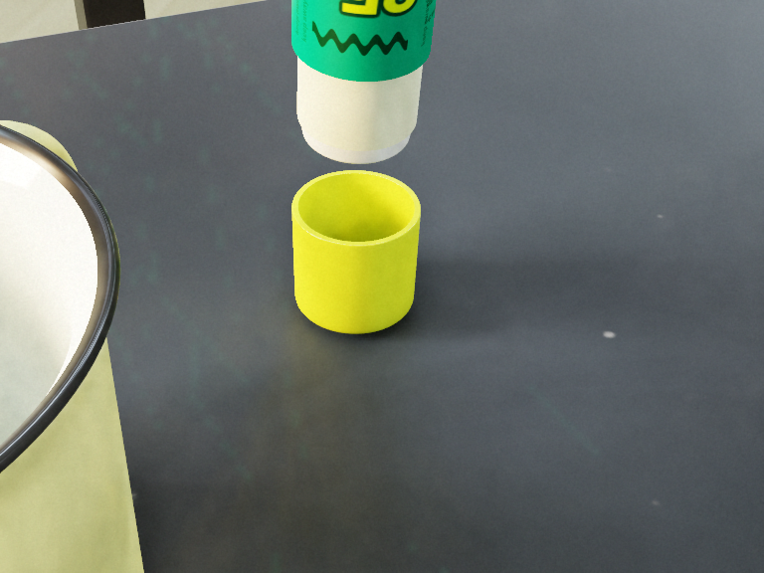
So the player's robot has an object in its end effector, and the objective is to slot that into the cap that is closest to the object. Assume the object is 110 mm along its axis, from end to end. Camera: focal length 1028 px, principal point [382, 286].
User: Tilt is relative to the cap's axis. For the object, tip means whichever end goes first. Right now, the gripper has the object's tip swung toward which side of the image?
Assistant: Left
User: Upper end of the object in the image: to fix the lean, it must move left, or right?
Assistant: left
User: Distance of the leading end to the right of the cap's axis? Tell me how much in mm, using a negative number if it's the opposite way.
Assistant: -0.4
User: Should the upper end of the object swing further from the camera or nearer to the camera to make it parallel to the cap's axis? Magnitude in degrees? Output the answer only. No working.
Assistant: 5° further
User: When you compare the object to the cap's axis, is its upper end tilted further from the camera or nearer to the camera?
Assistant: nearer
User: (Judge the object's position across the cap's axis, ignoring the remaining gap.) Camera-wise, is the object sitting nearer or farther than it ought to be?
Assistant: farther
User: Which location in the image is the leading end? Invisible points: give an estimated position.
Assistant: [356, 131]
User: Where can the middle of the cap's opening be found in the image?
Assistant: [356, 206]
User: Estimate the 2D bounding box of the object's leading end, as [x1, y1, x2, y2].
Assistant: [301, 100, 409, 165]
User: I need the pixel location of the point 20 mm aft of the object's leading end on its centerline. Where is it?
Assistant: [360, 56]
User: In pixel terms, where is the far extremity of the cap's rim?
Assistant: [357, 173]
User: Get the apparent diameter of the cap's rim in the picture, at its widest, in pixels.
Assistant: 117
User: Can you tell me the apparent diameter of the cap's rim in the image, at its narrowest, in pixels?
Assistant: 68
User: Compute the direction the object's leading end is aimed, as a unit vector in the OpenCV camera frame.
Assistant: [-0.06, 0.70, 0.71]
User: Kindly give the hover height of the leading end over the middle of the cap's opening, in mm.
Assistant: 18.2
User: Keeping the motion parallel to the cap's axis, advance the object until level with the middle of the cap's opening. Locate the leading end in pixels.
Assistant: [354, 196]
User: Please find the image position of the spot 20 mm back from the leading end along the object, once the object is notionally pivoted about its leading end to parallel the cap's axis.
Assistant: [357, 52]
